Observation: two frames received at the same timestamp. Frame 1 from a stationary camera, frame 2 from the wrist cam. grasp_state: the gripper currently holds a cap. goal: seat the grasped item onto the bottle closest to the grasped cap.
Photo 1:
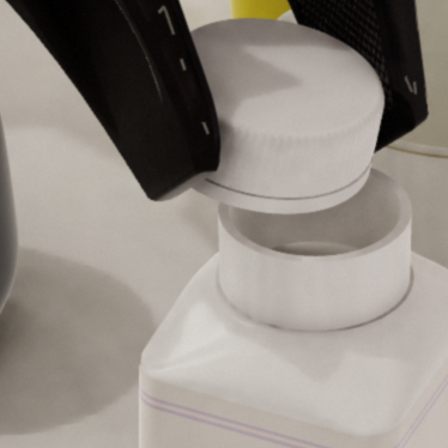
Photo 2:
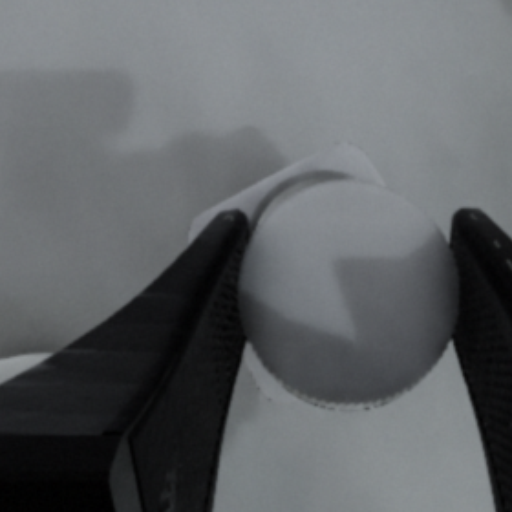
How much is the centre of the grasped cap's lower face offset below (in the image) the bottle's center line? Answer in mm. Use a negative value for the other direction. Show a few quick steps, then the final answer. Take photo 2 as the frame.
Bottom at x=347, y=300, bottle at x=325, y=247
Gap along the axis ≈ 8.9 mm
Pushed straight on, it lands at x=342, y=302
Its miss has a component of 54.5 px toward the bottom of the picture
Scale that way ≈ 4.56 px/mm
Offset = 54.5 / 4.56 = 12.0 mm
Answer: 12.0
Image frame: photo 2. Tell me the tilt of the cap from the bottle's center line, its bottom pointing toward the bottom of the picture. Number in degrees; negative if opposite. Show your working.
Bottom at x=347, y=300
10 mm back along its center line: x=347, y=289
If it were straight, that would be at x=353, y=296
The difference has a component of 7.7 px toward the top of the picture
At about 5.37 px/mm, that's 7.7 / 5.37 = 1.4 mm
Its tail end leans asin(1.4 / 10) = 8° that way, so its bottom points toward the bottom of the picture
Answer: 8
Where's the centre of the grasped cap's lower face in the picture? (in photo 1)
x=262, y=147
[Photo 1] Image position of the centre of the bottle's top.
x=314, y=208
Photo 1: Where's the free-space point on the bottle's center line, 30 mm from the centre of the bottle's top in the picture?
x=315, y=70
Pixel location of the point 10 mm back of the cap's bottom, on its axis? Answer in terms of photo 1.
x=270, y=104
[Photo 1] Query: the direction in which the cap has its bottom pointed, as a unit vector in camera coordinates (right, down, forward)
[-0.14, 0.77, 0.62]
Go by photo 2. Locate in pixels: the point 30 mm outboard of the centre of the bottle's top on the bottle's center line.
x=339, y=224
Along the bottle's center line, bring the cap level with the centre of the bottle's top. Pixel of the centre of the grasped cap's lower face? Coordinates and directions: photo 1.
x=262, y=187
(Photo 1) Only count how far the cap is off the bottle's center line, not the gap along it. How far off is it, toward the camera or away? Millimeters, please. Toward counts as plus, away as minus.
-7.6 mm
